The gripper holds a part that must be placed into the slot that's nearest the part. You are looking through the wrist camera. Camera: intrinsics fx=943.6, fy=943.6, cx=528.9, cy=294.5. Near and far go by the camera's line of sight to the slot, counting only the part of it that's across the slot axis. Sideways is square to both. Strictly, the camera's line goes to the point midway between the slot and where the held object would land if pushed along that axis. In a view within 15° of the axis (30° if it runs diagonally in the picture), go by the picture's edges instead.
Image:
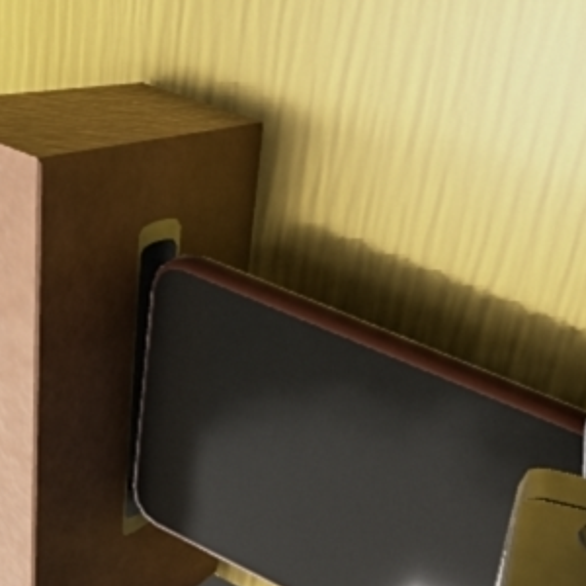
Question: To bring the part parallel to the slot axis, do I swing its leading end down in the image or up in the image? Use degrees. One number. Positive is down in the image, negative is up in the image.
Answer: 0
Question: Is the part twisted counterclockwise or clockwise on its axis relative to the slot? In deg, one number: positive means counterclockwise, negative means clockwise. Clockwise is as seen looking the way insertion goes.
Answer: -1
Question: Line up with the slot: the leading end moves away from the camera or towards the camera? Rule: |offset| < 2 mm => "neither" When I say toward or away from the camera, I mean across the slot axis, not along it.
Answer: Away
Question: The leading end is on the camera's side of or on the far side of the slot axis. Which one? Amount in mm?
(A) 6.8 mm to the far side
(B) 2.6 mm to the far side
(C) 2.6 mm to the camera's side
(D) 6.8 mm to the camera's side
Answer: C
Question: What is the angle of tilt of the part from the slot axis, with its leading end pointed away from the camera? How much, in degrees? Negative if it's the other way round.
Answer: -2
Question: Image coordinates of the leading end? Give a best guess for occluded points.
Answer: (151, 383)
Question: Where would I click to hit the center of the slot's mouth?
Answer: (150, 384)
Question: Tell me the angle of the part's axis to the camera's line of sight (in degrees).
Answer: 56
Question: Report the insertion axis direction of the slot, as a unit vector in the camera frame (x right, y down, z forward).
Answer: [-0.90, -0.32, 0.30]
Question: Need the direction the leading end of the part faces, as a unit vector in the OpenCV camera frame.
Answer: [-0.90, -0.34, 0.27]
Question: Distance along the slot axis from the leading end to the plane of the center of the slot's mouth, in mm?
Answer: 2.0 mm
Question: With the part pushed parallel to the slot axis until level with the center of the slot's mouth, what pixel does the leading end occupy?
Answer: (144, 380)
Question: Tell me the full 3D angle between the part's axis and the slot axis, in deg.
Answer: 2
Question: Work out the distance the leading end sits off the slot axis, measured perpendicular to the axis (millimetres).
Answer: 2.6
